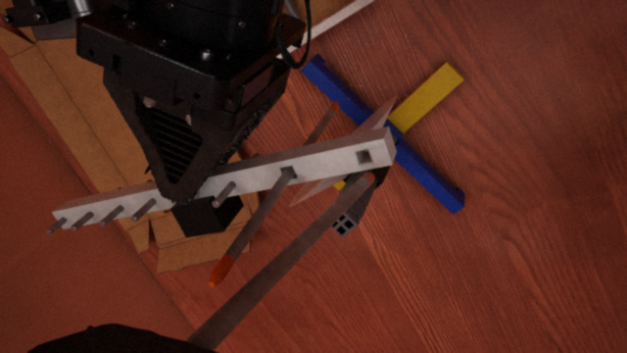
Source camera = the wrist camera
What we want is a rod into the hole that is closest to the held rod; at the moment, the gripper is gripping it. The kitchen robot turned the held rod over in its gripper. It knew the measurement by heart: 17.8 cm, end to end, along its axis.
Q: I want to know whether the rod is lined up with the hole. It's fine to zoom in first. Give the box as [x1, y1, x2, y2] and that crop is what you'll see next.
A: [300, 120, 400, 220]
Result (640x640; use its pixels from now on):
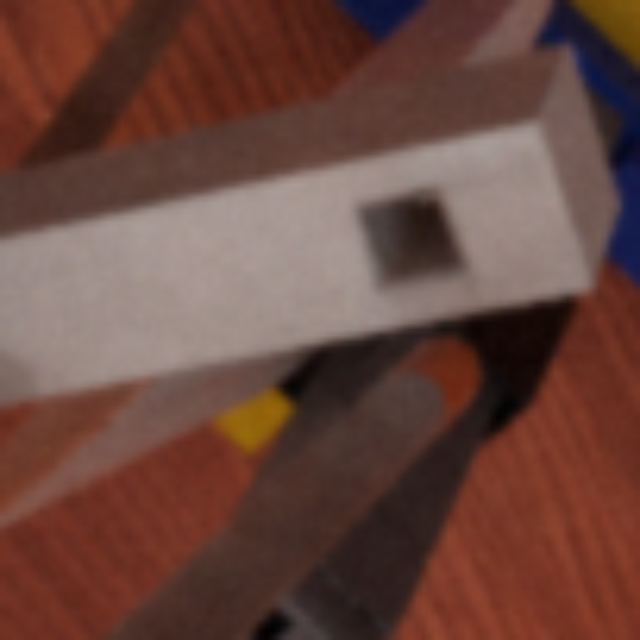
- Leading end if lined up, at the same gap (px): (401, 255)
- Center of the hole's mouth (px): (408, 240)
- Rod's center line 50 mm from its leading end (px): (252, 563)
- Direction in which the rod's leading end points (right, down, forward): [0.35, -0.24, 0.91]
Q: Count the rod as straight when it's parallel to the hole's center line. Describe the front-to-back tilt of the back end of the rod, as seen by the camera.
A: Leaning toward the camera
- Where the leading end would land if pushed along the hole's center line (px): (465, 343)
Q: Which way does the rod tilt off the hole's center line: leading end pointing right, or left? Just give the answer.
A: Right
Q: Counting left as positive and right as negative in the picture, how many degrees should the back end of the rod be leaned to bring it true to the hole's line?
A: -7.9°
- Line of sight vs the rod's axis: 19.4°
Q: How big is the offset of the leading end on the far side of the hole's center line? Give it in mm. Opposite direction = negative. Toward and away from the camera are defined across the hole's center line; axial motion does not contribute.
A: +6.0
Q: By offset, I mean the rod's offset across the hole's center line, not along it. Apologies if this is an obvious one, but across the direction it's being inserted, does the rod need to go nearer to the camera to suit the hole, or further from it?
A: nearer
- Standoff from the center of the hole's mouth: 2.5 mm
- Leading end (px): (458, 359)
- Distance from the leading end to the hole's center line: 9.0 mm
